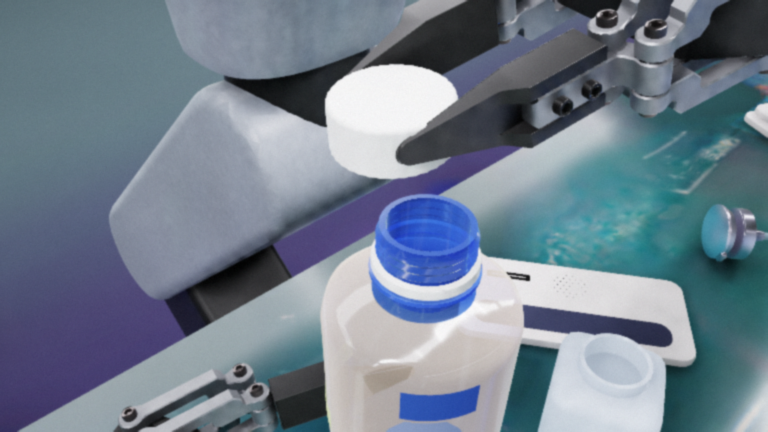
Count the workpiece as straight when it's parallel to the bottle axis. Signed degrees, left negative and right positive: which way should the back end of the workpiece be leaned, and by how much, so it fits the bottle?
+4°
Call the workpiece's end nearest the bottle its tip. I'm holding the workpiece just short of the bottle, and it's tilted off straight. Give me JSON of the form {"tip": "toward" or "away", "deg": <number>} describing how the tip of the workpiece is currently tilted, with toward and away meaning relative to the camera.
{"tip": "away", "deg": 2}
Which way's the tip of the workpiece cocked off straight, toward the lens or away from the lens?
Away
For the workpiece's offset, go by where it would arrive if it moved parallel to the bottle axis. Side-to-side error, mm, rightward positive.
-11.8 mm
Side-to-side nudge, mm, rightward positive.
11.8 mm
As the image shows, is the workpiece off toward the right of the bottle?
No
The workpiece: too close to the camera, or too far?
Too far
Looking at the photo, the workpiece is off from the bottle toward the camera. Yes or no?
No
